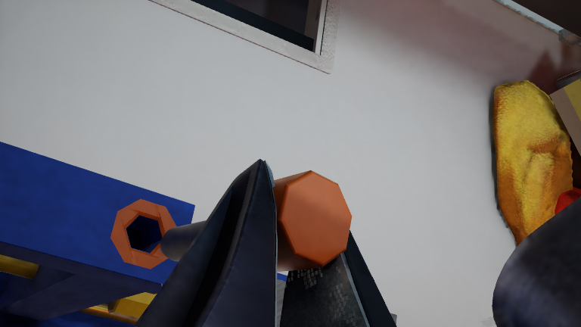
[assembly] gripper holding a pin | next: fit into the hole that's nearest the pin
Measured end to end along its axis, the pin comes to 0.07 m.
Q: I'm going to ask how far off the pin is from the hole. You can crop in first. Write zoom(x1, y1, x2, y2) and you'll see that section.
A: zoom(50, 177, 200, 327)
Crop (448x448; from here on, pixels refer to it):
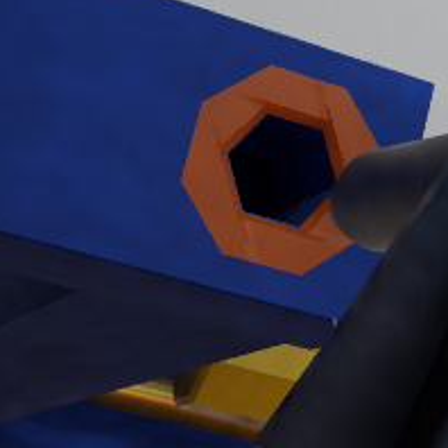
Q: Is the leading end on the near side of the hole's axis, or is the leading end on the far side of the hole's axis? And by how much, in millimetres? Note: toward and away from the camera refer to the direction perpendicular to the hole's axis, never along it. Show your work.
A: Leading end at [356, 205], hole at [285, 169]
Gap along the axis ≈ 26.1 mm
Pushed straight in, it lands at [272, 239]
Its miss has a component of 40.8 px to the near side
Scale that way ≈ 8.7 px/mm
Offset = 40.8 / 8.7 = 4.7 mm
Final answer: 4.7 mm to the near side
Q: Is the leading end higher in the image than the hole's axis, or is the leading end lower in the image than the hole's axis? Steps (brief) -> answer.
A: Leading end at [356, 205], hole at [285, 169]
Gap along the axis ≈ 26.1 mm
Pushed straight in, it lands at [272, 239]
Its miss has a component of 59.0 px toward the bottom of the picture
Scale that way ≈ 9.01 px/mm
Offset = 59.0 / 9.01 = 6.5 mm
Final answer: Lower
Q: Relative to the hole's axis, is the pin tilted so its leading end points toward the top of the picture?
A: Yes
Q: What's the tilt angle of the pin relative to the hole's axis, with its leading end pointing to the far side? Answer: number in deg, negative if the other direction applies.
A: -5
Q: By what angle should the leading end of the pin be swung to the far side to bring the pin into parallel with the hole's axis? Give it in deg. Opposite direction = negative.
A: 5
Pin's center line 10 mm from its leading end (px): [405, 196]
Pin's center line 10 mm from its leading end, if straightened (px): [394, 190]
